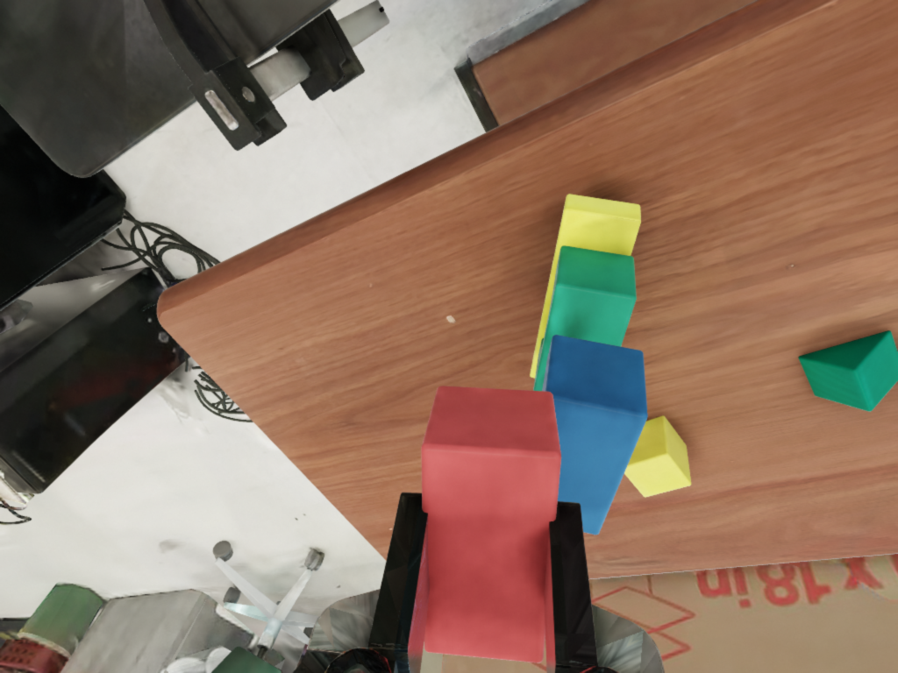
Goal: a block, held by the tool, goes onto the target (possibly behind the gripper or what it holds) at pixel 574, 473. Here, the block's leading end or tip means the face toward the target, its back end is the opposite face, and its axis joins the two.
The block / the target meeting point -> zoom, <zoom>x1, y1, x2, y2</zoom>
<zoom>250, 173, 750, 673</zoom>
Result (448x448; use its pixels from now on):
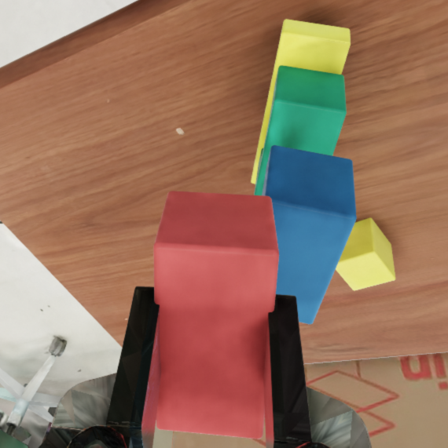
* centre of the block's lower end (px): (216, 280)
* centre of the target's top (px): (290, 269)
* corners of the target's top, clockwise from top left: (264, 200), (358, 218), (312, 326), (237, 309)
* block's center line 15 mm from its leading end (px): (213, 312)
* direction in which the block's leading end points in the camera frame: [0.11, -0.37, 0.92]

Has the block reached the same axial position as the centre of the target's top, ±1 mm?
no
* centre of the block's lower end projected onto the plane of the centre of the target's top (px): (225, 229)

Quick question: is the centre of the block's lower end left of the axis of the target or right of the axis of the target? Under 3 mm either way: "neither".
left

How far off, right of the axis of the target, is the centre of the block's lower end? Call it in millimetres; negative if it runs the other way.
-23.3

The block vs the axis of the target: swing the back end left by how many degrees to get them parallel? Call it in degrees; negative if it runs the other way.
6

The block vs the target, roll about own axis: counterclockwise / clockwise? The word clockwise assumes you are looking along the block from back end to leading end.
counterclockwise

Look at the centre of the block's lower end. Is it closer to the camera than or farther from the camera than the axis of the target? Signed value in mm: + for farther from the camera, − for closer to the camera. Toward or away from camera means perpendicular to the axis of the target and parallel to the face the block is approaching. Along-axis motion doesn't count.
-15.3

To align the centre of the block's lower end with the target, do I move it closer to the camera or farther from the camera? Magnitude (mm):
15.3 mm farther

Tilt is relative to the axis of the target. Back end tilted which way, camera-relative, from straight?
Toward the camera.

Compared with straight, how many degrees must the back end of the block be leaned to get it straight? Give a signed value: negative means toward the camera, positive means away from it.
+17°

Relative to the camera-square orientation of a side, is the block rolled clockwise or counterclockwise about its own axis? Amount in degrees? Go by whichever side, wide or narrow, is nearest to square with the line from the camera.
1° counterclockwise
